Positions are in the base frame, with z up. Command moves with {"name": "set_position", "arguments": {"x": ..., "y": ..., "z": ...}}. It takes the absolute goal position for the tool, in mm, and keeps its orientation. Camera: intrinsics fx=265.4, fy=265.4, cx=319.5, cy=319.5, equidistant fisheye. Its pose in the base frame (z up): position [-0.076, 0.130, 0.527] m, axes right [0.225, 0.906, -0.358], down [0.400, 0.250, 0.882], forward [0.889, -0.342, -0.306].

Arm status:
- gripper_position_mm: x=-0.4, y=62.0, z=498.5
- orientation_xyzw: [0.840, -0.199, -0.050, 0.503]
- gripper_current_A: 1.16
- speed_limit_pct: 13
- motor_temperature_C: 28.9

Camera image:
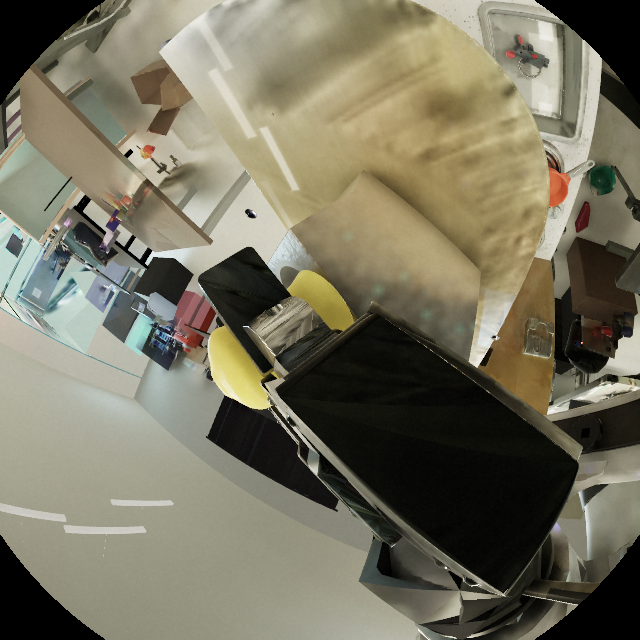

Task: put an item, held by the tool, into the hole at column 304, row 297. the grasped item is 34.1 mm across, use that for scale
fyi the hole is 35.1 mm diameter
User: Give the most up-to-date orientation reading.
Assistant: [0.840, -0.199, -0.050, 0.503]
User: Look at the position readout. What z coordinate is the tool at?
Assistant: 498.5
